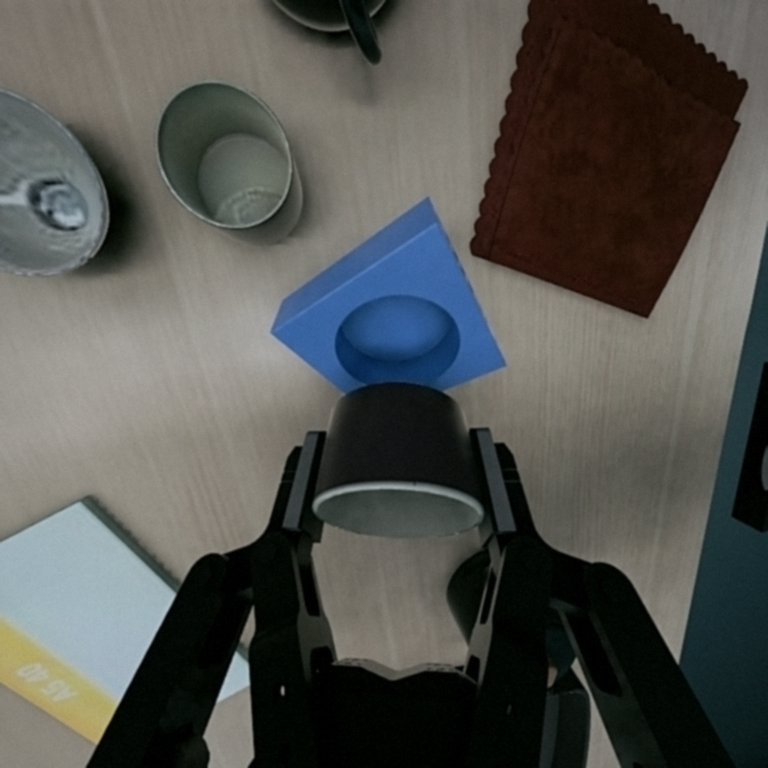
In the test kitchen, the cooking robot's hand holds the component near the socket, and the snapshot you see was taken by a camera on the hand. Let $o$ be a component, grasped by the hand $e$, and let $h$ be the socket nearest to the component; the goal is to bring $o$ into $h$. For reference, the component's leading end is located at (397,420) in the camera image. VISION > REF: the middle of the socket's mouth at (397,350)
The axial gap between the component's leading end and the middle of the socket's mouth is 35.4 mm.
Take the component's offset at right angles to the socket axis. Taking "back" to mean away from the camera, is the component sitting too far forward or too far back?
too far back

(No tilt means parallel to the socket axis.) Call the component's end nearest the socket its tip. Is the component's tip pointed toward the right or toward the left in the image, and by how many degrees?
Toward the right, 3.4°

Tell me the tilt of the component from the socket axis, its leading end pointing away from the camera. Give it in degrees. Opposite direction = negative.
-0.5
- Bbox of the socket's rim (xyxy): [335, 294, 460, 390]
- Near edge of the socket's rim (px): (394,294)
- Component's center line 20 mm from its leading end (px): (396,463)
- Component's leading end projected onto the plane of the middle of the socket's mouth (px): (394,363)
